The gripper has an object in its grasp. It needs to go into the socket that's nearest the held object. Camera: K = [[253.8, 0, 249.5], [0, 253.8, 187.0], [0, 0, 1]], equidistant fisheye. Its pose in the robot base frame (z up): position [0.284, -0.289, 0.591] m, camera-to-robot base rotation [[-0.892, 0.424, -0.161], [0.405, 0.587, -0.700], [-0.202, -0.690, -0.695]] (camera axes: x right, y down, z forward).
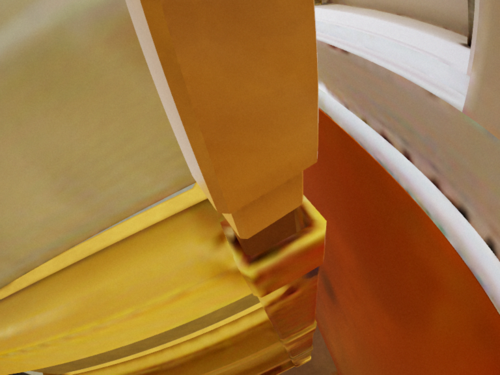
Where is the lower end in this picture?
[262, 206]
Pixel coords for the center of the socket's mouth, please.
[270, 224]
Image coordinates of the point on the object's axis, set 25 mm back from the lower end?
[251, 150]
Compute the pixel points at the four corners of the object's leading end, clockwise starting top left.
[220, 210], [278, 176], [306, 201], [242, 241]
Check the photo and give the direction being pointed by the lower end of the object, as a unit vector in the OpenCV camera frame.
[0.16, 0.67, 0.73]
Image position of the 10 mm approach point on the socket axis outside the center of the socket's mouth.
[266, 207]
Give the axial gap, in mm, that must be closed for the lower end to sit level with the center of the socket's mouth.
9.8 mm
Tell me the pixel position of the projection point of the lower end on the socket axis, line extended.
[266, 208]
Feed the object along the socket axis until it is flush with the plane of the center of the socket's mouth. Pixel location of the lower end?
[266, 222]
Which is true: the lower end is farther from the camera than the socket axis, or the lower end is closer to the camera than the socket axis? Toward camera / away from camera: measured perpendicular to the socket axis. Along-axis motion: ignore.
farther
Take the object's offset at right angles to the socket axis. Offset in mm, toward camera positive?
-1.2 mm
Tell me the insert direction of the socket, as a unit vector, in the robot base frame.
[0.00, 0.00, -1.00]
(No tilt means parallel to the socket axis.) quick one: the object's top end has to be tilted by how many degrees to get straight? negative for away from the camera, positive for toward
-2°
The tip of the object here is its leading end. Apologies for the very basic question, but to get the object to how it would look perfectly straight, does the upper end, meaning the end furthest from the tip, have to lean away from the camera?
Yes
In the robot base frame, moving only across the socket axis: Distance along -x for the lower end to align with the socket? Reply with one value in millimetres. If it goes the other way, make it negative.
0.9
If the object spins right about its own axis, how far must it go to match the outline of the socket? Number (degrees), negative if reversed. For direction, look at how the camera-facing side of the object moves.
-7
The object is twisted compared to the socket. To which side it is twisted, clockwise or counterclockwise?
Counterclockwise
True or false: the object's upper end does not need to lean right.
true
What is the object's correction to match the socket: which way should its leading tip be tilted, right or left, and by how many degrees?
Right, 2 degrees
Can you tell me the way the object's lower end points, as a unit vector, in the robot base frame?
[0.03, -0.05, -1.00]
